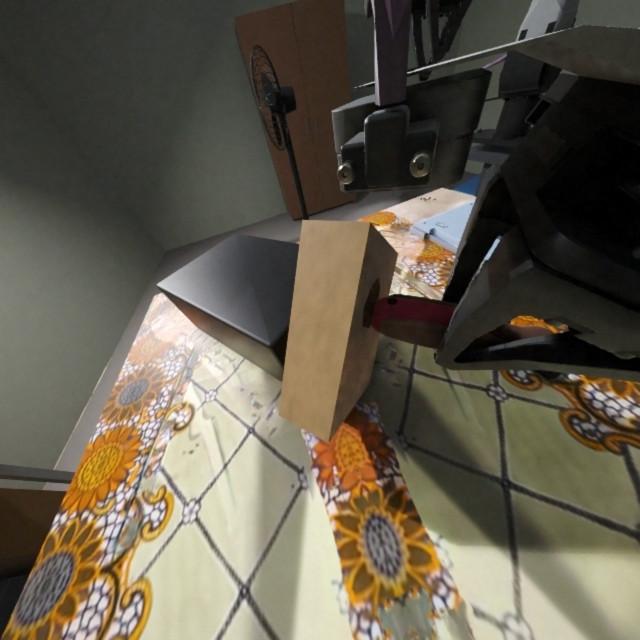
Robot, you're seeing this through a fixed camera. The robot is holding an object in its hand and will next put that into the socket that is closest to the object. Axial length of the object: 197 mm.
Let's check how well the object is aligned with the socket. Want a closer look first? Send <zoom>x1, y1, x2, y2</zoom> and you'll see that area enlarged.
<zoom>330, 230, 550, 450</zoom>
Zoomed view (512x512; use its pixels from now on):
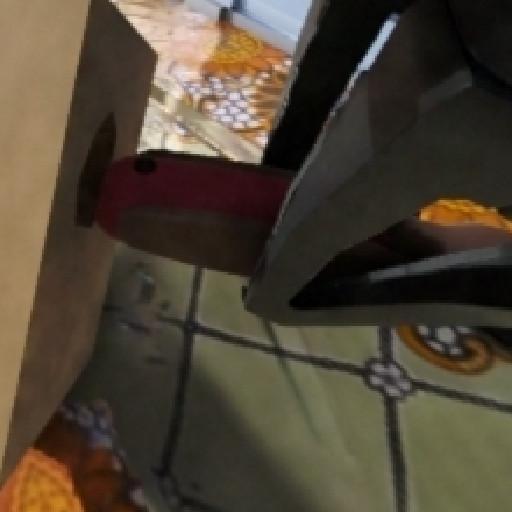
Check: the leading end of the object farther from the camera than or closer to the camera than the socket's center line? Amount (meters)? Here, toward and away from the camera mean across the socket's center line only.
Unclear from this view: somewhere between 0.0080 m closer and 0.0040 m farther. I'd look again from closer, or from another side.
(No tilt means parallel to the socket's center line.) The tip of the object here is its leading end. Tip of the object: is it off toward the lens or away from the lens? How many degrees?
Toward the lens, 6°
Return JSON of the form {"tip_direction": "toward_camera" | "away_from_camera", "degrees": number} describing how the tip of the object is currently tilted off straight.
{"tip_direction": "toward_camera", "degrees": 6}
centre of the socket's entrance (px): (97, 174)
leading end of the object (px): (100, 193)
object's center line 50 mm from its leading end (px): (303, 232)
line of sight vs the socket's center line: 77°
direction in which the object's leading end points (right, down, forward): [-0.92, -0.20, 0.35]
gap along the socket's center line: 0.0020 m
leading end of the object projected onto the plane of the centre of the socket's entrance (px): (93, 192)
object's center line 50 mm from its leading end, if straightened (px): (307, 239)
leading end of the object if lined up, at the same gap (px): (104, 175)
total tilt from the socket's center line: 6°
